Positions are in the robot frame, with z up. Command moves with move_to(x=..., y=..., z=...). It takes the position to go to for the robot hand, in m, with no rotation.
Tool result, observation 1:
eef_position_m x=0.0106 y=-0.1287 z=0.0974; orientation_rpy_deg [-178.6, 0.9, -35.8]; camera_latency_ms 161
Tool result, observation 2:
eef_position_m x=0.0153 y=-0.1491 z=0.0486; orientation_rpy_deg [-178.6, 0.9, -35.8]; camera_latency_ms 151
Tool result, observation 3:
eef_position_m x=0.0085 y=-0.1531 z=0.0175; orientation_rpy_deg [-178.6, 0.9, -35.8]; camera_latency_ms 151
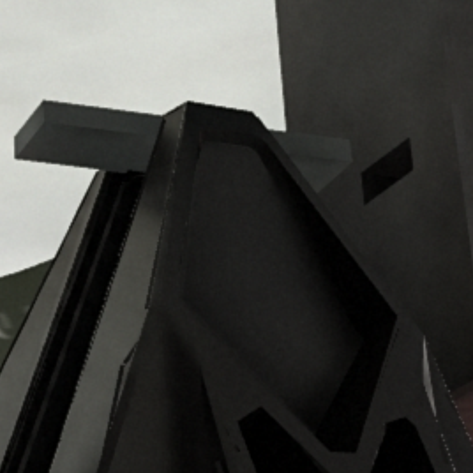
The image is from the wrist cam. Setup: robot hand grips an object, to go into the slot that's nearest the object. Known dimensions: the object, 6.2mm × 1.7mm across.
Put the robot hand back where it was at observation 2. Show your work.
Now at x=0.0085 y=-0.1531 z=0.0175
Move by x=0.0068 y=0.0040 z=0.0311
x: 0.0085 + 0.0068 = 0.0153
y: -0.1531 + 0.0040 = -0.1491
z: 0.0175 + 0.0311 = 0.0486
Answer: move_to(x=0.0153, y=-0.1491, z=0.0486)
